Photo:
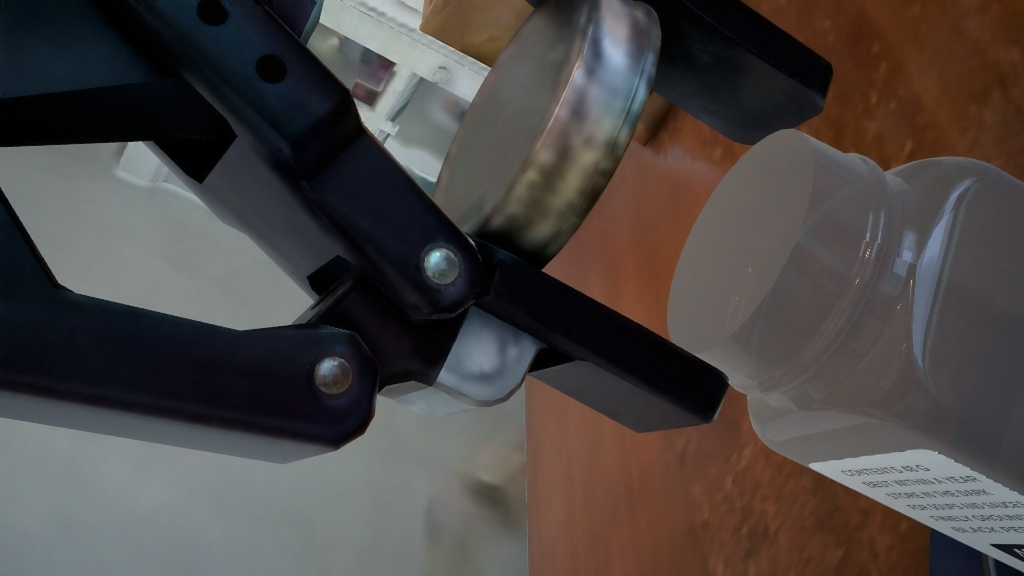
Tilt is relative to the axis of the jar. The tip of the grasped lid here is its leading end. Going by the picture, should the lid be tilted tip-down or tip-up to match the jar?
tip-up
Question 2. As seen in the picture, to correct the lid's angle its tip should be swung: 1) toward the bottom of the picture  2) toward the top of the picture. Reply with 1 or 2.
2
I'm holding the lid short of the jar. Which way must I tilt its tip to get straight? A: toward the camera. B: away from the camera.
A
